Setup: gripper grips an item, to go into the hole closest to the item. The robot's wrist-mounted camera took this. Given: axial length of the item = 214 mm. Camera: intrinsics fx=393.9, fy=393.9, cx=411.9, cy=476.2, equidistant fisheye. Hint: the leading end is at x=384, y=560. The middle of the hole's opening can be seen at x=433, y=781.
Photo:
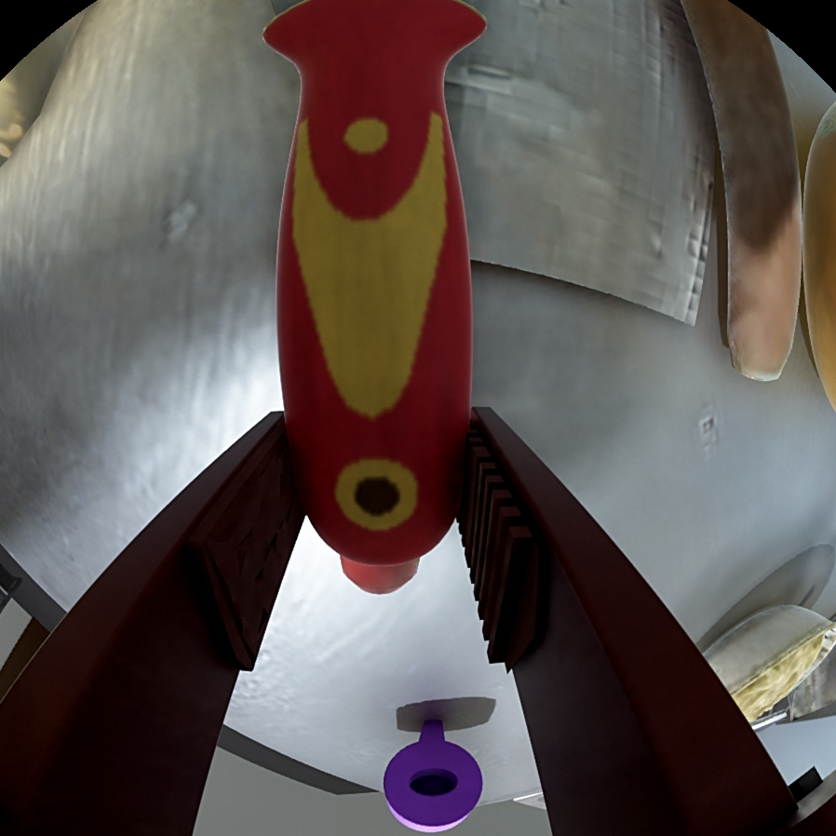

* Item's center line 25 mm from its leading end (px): x=377, y=441
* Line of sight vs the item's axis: 54°
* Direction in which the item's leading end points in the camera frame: [0.01, 0.92, 0.40]
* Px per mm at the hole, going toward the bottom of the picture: 1.3
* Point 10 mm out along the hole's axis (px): x=434, y=778

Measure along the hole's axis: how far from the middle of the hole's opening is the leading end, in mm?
Hard to tell when looking along the axis: probably 201 to 230 mm. A side view would settle it.
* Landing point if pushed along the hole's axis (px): x=401, y=795

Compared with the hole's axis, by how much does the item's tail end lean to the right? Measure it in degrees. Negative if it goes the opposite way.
-1

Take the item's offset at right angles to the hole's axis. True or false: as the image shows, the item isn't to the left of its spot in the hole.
False

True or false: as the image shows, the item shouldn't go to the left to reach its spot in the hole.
True

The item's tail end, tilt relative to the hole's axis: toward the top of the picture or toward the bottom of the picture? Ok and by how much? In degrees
8° up

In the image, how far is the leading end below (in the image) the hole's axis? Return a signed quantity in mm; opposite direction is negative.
9.9

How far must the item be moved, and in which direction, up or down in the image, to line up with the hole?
9.9 mm up
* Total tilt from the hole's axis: 8°
